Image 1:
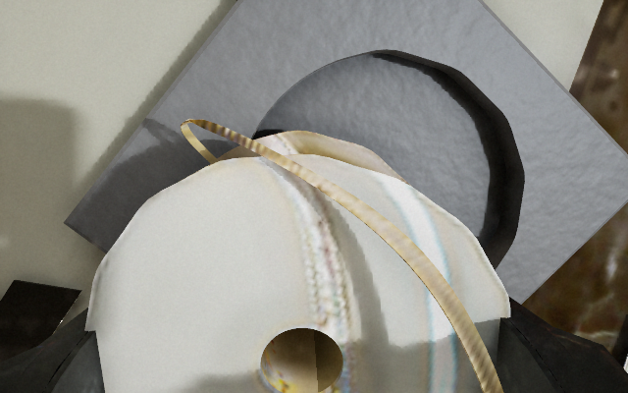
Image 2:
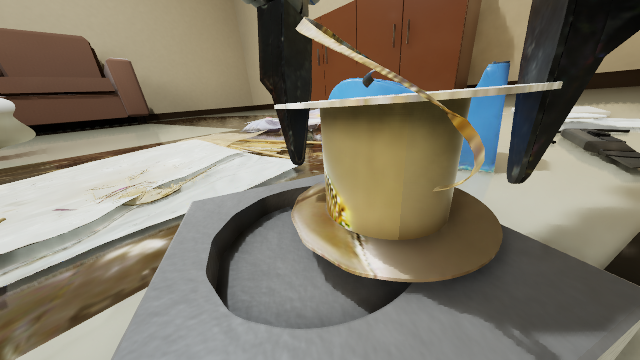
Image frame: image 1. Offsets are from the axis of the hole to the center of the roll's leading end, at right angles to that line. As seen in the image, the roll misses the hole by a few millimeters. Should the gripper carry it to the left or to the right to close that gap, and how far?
To the right, 27.3 mm
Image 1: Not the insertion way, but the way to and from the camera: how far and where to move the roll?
10.0 mm closer to the camera
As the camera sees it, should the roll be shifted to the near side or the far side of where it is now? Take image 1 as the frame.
the near side
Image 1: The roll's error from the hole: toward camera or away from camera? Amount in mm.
Away from camera, 10.0 mm.
